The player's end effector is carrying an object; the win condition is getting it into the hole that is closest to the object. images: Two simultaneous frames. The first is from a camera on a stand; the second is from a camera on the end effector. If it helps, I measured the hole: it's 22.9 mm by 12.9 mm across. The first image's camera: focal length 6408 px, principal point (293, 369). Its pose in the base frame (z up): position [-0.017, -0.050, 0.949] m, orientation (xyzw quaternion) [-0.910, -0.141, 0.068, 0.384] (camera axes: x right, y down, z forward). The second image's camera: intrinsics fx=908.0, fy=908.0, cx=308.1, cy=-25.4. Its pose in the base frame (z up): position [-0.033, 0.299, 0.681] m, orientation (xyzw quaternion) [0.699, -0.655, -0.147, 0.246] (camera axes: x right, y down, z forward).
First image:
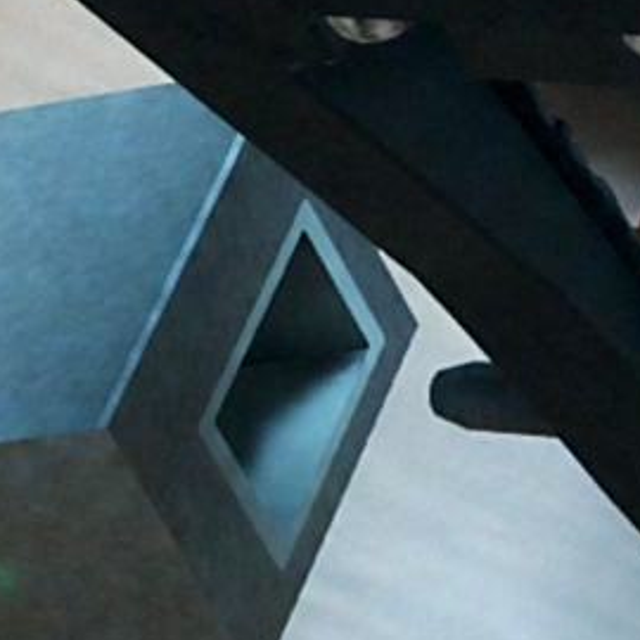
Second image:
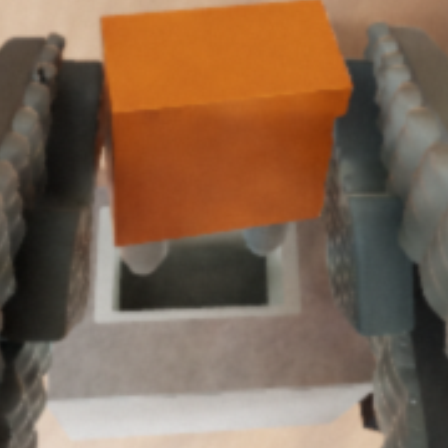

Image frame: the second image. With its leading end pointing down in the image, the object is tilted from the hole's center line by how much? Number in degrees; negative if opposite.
14.6
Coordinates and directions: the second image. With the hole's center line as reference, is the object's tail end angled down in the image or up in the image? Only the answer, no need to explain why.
up
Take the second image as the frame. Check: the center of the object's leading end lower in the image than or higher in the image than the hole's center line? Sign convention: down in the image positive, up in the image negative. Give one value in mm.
3.7
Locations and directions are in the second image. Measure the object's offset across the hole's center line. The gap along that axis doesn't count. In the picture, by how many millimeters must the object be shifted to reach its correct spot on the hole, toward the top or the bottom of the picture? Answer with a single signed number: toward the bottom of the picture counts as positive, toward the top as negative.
-3.7 mm
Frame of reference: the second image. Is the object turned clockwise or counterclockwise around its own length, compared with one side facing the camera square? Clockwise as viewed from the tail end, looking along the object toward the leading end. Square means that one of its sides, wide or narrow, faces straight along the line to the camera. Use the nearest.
counterclockwise
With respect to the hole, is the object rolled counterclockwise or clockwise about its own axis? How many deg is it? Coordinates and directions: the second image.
8.0° counterclockwise
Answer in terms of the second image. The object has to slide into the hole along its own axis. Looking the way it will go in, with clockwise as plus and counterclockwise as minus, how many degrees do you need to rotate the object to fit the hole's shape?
+8.0°
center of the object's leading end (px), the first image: (460, 321)
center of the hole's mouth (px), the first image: (293, 382)
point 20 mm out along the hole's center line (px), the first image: (514, 352)
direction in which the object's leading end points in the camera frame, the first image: [-0.93, -0.08, 0.36]
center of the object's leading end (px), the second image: (203, 252)
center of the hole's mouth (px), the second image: (199, 259)
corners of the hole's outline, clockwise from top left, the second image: (116, 215), (279, 211), (284, 304), (112, 311)
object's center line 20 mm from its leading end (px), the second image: (214, 152)
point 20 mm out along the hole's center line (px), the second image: (205, 213)
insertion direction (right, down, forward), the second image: [-0.14, 0.53, 0.83]
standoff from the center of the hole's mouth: 16.9 mm
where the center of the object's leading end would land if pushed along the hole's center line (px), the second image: (198, 287)
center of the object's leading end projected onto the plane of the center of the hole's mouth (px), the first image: (274, 347)
